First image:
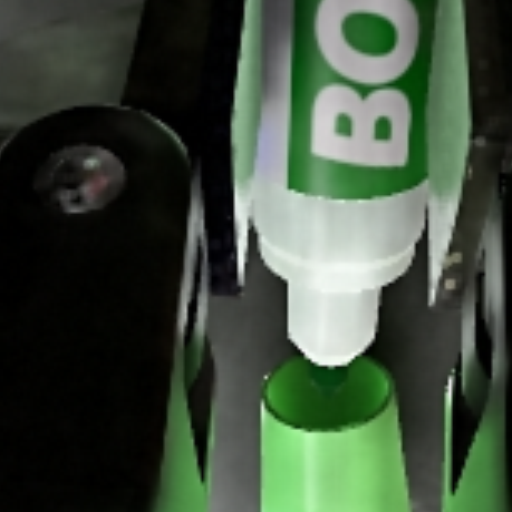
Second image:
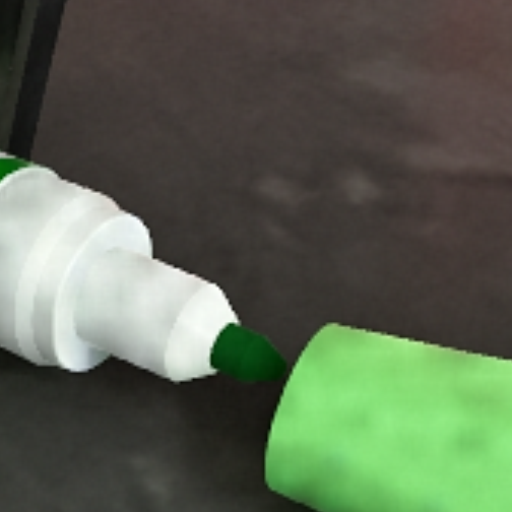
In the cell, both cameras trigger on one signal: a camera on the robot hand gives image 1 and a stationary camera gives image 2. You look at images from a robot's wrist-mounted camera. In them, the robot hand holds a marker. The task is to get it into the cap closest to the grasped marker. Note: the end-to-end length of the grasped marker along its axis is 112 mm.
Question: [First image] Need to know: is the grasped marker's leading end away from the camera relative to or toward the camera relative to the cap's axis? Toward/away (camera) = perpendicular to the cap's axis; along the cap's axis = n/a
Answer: Toward

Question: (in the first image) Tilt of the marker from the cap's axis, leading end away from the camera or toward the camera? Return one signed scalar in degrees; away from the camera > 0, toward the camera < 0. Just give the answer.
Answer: 1

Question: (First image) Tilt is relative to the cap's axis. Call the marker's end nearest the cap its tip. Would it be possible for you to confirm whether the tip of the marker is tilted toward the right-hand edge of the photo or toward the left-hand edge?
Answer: It is tilted toward the left-hand edge.
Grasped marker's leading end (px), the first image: (327, 394)
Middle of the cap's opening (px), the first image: (327, 389)
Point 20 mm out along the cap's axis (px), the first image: (317, 240)
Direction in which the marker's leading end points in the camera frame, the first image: [-0.04, 0.91, 0.42]
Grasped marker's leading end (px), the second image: (283, 371)
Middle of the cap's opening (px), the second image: (303, 408)
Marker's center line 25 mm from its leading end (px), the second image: (56, 275)
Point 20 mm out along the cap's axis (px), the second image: (107, 342)
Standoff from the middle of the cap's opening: 2.1 mm
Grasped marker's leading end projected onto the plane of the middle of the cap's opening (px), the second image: (306, 378)
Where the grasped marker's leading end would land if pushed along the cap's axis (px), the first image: (328, 408)

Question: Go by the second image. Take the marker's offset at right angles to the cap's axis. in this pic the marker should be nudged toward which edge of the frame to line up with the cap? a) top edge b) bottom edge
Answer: b

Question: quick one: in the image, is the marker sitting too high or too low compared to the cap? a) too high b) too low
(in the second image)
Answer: a

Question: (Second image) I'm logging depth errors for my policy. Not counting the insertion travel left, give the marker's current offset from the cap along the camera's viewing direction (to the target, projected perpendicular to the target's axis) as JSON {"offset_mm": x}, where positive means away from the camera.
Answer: {"offset_mm": -2.5}

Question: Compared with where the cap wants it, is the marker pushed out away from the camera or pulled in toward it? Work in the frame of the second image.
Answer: Pulled in
